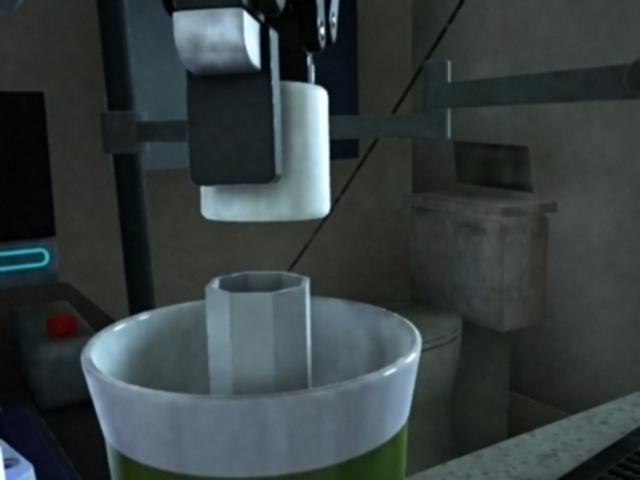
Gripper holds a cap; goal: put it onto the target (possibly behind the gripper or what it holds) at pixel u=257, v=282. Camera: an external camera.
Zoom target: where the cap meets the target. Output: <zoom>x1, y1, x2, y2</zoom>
<zoom>180, 140, 380, 340</zoom>
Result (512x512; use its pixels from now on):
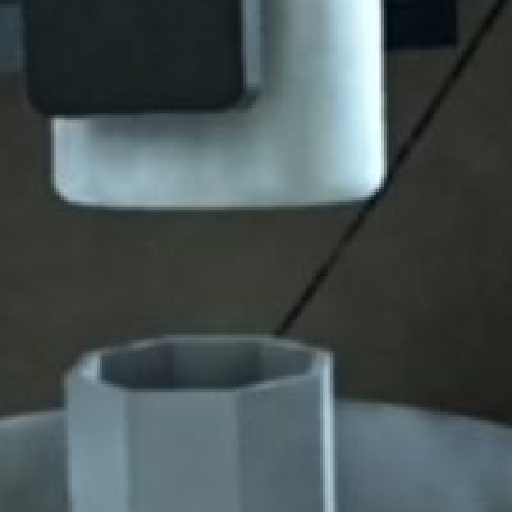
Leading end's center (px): x=219, y=198
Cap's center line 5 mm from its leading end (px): x=219, y=150
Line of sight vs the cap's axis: 86 degrees
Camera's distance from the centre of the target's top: 19.6 cm
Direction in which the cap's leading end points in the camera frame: [0.01, 1.00, 0.09]
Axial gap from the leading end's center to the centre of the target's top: 17.8 mm
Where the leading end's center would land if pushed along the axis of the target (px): x=225, y=364

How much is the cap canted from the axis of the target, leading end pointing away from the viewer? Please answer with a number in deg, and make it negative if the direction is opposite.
-4

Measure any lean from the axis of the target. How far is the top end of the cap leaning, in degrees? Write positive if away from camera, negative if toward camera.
+4°

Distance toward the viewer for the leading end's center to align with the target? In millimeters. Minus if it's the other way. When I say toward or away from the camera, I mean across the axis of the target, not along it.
-0.9
